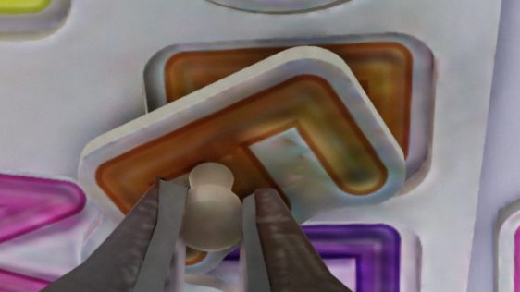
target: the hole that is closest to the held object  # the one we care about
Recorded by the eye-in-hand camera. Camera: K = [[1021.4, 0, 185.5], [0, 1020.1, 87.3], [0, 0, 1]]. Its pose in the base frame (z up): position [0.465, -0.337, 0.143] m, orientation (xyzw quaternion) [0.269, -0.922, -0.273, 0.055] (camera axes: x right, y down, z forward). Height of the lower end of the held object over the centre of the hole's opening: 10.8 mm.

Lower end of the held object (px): [240, 163]
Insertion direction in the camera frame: [0.05, -0.53, 0.84]
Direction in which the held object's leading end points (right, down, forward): [0.05, -0.62, 0.79]
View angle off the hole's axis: 34 degrees
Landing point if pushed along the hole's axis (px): [240, 123]
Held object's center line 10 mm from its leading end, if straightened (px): [240, 205]
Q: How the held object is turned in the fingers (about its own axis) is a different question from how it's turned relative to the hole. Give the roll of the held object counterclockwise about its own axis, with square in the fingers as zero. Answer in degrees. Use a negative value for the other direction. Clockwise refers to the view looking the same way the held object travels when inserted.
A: 34
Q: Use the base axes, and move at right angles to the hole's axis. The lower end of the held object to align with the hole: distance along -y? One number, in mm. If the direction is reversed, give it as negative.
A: 4.2
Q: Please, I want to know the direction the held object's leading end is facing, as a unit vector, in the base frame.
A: [0.05, -0.09, -0.99]
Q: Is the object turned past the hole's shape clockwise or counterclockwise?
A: counterclockwise
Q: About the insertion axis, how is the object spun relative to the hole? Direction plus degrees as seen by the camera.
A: CCW 27°
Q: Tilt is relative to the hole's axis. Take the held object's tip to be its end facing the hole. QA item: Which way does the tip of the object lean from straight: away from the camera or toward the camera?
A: The tip leans 6° toward the camera.
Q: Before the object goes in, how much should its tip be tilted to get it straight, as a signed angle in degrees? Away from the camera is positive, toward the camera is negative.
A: +6°
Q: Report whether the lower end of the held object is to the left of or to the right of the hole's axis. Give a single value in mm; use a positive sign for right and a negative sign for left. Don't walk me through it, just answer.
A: -7.7
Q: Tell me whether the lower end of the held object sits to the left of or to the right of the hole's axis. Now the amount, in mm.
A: 7.7 mm left
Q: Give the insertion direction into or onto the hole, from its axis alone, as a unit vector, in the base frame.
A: [0.00, 0.00, -1.00]
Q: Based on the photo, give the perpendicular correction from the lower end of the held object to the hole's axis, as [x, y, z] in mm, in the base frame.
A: [-6.4, -4.2, 0.0]
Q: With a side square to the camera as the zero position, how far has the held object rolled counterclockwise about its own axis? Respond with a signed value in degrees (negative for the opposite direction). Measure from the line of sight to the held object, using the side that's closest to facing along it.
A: 31
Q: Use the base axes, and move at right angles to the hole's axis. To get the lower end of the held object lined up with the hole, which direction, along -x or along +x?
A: -x
